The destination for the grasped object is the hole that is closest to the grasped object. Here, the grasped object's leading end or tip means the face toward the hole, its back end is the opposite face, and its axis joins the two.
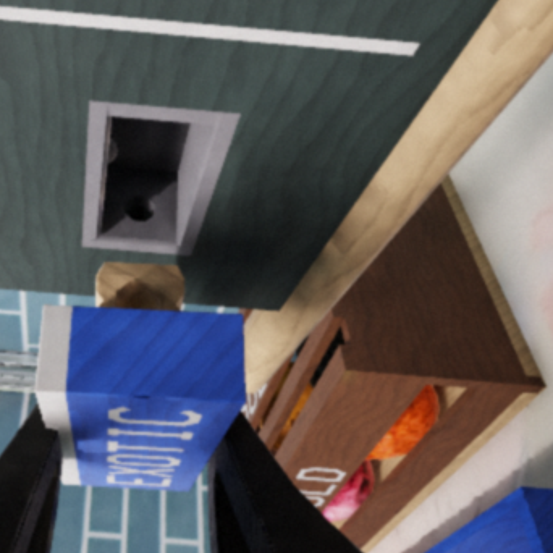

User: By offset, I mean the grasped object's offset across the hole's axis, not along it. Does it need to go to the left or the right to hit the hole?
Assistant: right
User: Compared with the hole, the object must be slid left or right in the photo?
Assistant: Right
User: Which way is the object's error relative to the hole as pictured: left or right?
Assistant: Left
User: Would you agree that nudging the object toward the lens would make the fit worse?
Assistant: No
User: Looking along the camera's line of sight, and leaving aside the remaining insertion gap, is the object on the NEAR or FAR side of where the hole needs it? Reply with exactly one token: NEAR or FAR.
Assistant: FAR
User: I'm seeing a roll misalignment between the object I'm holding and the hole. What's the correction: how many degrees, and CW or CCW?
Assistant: 3.4° CW
